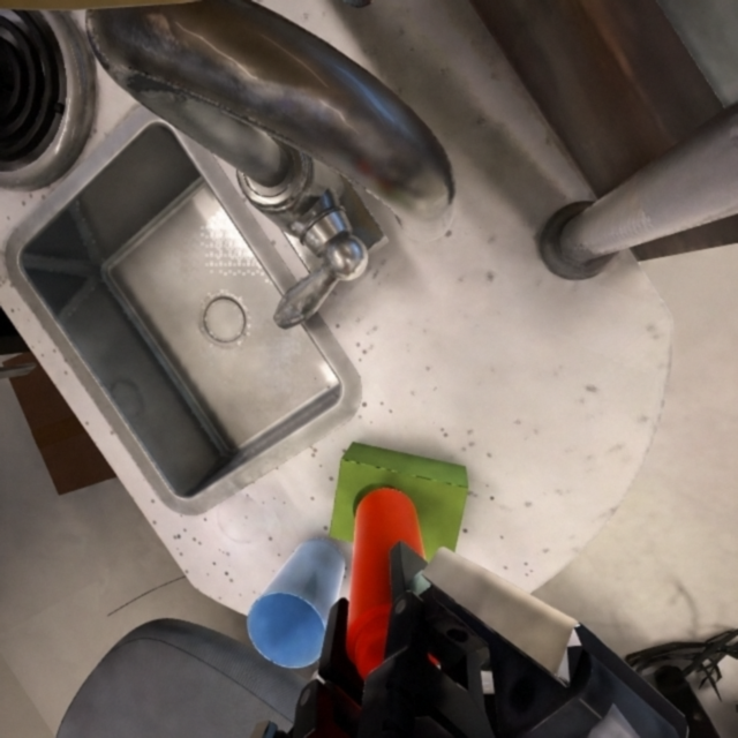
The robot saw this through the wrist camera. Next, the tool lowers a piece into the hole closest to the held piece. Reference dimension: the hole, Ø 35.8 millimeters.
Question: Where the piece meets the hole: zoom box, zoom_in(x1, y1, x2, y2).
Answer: zoom_in(330, 410, 490, 570)
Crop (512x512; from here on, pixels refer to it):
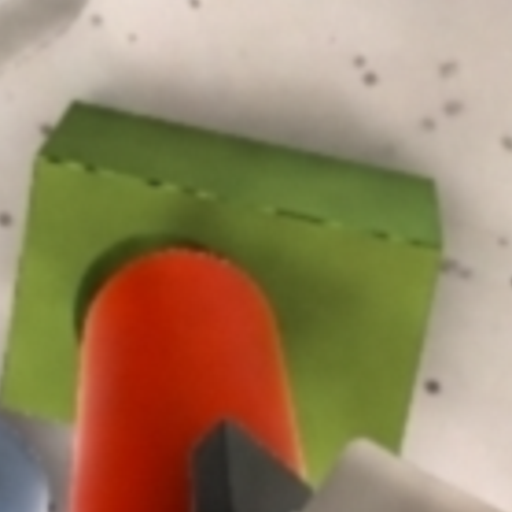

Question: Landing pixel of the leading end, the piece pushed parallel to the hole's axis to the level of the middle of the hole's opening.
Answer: [191, 296]

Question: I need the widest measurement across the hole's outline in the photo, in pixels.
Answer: 188 px

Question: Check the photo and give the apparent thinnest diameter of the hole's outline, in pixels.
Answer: 171 px

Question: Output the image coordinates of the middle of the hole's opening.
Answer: [163, 323]

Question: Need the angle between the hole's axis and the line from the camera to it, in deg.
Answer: 29°

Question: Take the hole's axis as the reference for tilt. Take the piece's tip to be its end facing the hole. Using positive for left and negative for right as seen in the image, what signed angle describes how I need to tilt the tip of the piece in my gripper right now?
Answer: -10°

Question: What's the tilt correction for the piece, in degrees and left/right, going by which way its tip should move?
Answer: 10° right

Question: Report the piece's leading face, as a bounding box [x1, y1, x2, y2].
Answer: [84, 247, 275, 429]

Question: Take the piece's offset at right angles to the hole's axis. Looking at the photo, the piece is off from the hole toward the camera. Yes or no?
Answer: Yes

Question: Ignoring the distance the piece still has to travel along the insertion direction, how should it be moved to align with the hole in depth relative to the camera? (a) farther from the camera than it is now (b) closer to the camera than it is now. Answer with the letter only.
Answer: a

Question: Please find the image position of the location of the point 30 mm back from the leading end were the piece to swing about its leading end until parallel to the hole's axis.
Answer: [152, 435]

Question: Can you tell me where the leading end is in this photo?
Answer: [179, 339]

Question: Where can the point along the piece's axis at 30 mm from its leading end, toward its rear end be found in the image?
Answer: [188, 434]

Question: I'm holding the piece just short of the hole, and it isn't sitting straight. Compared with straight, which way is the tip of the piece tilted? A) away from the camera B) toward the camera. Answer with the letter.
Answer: A

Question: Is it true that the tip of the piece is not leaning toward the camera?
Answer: Yes

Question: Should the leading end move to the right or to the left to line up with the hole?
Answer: Left

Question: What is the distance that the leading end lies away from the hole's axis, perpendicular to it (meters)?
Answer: 0.0080 m
